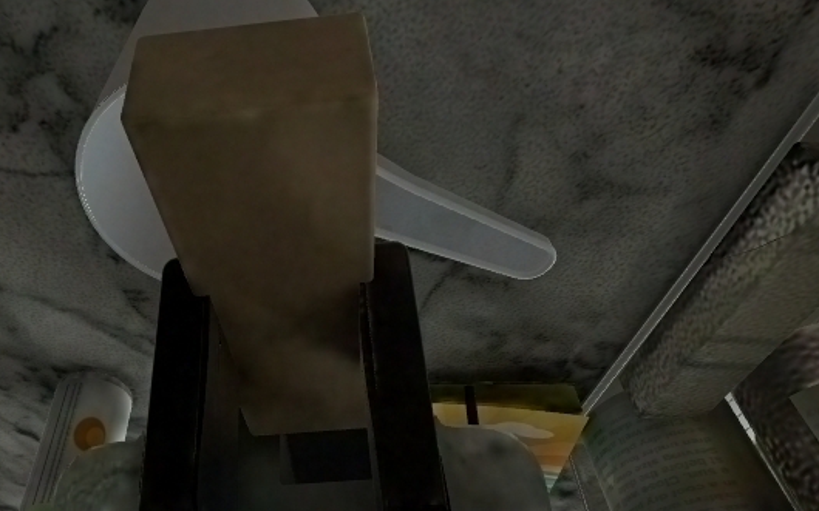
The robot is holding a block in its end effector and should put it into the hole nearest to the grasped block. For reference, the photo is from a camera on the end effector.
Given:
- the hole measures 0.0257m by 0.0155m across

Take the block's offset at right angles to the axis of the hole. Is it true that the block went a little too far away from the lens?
Yes

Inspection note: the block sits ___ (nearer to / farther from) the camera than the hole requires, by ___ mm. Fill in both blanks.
Farther from, 7.7 mm

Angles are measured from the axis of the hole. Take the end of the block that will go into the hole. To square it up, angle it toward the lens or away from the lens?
Toward the lens

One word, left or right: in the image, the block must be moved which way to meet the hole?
right

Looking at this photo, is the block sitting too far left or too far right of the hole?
It's sitting too far left.

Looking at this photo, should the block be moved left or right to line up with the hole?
It should be moved right.
